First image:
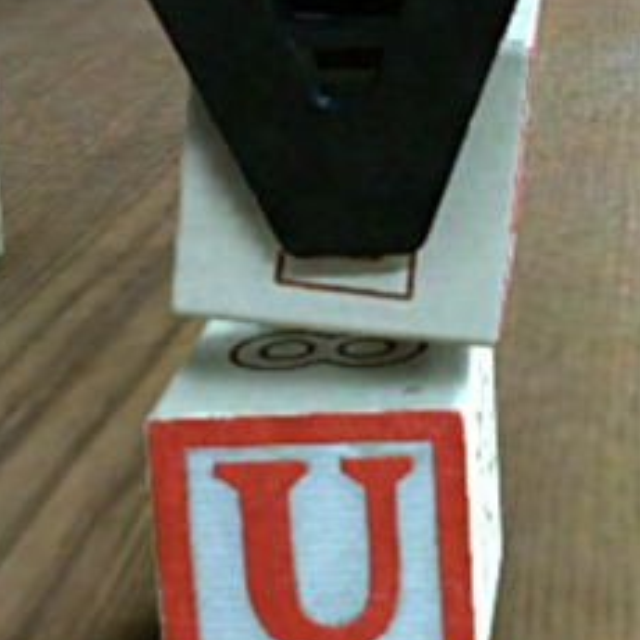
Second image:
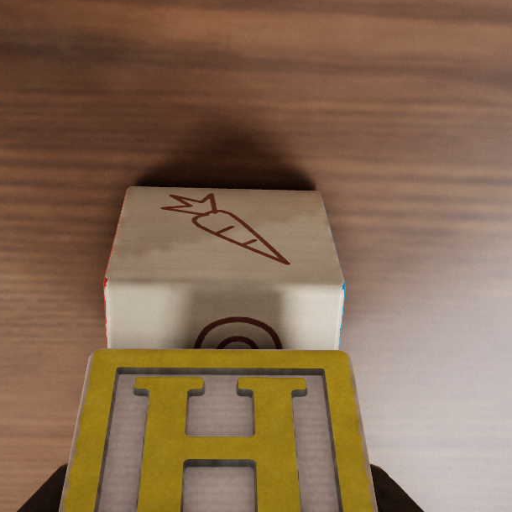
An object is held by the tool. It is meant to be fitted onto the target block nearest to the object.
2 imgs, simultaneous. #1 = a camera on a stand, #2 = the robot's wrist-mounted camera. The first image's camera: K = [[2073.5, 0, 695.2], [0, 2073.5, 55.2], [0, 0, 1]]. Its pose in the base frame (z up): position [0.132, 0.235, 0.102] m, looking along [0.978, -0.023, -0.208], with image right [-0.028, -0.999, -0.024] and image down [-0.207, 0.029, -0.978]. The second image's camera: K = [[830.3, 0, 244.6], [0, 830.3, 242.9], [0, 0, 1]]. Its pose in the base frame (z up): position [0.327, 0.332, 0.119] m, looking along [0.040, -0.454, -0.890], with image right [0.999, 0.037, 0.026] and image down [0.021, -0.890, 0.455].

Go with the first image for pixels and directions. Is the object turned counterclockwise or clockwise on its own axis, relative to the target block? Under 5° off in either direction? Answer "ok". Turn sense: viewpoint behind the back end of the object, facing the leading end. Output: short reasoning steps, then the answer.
Across its leading end, its midline runs from [198, 269] to [505, 301]
Matched to the target block, that would run from [198, 268] to [505, 302]
So it's rolled about 1° counterclockwise
Answer: ok
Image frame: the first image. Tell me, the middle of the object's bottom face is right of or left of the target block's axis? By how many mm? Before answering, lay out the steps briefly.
Leading end at [352, 285], target block at [328, 354]
Gap along the axis ≈ 7.2 mm
Pushed straight on, it lands at [356, 354]
Its miss has a component of 28.9 px right
Scale that way ≈ 10.24 px/mm
Offset = 28.9 / 10.24 = 2.8 mm
Answer: 2.8 mm right
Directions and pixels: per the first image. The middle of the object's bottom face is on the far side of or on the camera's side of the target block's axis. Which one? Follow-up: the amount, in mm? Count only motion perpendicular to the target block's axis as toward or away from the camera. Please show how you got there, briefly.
The first image: leading end at [352, 285], target block at [328, 354]
The second image: leading end at [220, 436], target block at [222, 382]
Let g be the gap along the axis, d the offset away from the first image's camera, and s the offset to the right in the first image
s ≈ 2.8 mm
In the first image it looks 6.5 mm out along the axis: 0.94 g + 0.34 d = 6.5
In the second image it looks -0.3 mm across the axis (right is positive): 0.99 d + 0.13 s = -0.3
Solving: g = 7.2 mm, d = -0.7 mm
Answer: 0.7 mm to the camera's side
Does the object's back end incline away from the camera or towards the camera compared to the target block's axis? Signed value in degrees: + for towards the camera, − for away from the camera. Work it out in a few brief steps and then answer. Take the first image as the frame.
If it were straight, the object would be seen about 72° from end-on
It's seen about 71° from end-on
Its back end leans 72 - 71 = 1° towards the camera, so its leading end points away from the camera
Answer: 1
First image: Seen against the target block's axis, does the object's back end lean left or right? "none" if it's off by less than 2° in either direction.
right
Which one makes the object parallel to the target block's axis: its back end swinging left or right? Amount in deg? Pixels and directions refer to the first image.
8° left
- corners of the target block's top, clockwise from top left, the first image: [207, 309], [489, 301], [466, 406], [141, 417]
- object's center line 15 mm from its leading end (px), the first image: [367, 139]
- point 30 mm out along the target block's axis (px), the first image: [309, 59]
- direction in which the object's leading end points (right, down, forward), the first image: [-0.13, 0.97, 0.21]
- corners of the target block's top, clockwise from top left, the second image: [100, 279], [348, 284], [328, 471], [109, 469]
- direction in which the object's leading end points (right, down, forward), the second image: [-0.02, -0.58, 0.81]
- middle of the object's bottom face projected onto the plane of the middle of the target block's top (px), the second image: [220, 400]
